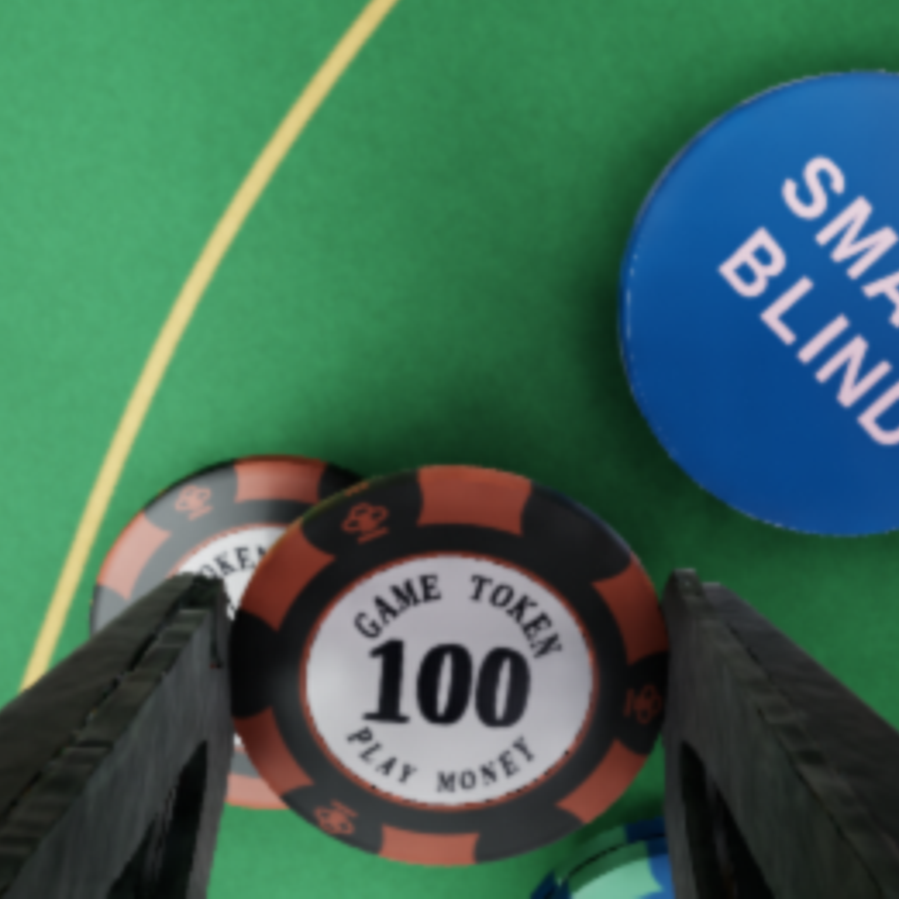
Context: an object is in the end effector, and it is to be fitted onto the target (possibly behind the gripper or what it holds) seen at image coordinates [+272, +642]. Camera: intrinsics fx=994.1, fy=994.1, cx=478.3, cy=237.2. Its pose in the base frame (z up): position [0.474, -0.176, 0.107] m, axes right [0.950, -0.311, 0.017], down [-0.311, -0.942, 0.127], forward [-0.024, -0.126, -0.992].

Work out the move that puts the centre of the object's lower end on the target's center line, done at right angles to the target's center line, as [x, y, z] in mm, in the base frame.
[-20.3, -0.2, 0.0]
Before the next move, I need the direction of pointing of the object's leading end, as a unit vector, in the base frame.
[0.04, 0.10, -0.99]
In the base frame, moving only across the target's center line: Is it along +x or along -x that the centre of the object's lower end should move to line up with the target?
-x
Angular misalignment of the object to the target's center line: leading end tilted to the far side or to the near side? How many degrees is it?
near side, 6°
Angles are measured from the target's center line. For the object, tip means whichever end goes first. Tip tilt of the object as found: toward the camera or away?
As found, the tip is tilted 6° toward the camera.
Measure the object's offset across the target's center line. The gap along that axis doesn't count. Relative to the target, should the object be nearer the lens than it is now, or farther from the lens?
Farther
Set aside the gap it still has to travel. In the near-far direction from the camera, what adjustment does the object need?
Move it farther from the camera.
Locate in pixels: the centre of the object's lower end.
[449, 661]
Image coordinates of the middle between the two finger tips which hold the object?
[450, 635]
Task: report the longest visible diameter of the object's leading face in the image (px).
435 px
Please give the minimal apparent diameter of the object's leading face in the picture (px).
377 px
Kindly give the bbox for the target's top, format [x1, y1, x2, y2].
[84, 464, 457, 813]
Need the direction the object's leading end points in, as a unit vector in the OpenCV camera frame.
[-0.01, -0.24, 0.97]
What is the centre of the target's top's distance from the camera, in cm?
11.7 cm
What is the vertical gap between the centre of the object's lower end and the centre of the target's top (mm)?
15.0 mm
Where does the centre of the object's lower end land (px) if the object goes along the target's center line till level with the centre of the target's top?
[451, 583]
